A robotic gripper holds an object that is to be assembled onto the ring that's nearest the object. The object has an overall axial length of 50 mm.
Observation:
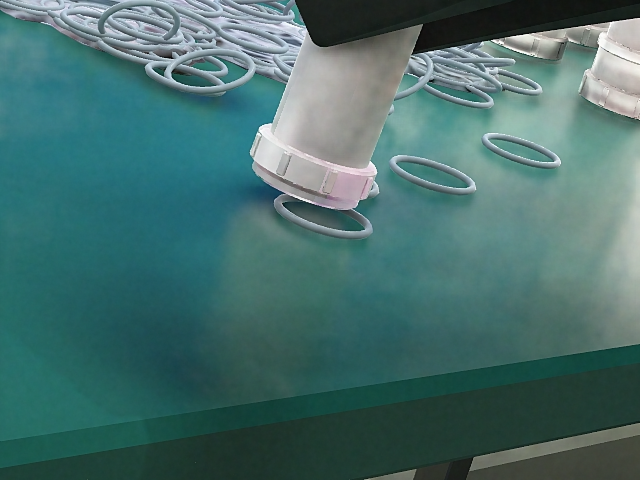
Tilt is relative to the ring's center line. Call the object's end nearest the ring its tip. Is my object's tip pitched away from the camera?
No.

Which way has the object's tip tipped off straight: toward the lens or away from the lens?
Toward the lens, by 3°.

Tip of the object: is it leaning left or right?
Left.

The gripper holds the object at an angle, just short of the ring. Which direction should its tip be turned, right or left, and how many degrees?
Right, 4 degrees

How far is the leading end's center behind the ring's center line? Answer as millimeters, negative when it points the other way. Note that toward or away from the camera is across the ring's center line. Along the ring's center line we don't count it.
5.3

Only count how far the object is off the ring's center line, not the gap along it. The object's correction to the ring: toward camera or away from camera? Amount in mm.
Toward camera, 5.3 mm.

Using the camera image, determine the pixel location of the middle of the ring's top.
(324, 212)

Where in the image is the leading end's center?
(303, 188)

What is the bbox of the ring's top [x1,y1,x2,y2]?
[274, 192, 373, 234]

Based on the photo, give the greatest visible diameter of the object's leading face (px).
111

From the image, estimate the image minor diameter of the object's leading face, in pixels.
25

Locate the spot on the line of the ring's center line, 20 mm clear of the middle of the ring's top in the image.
(349, 134)

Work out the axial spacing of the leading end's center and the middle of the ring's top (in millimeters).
2.8

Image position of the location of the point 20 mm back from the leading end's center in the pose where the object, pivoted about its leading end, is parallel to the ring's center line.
(327, 109)
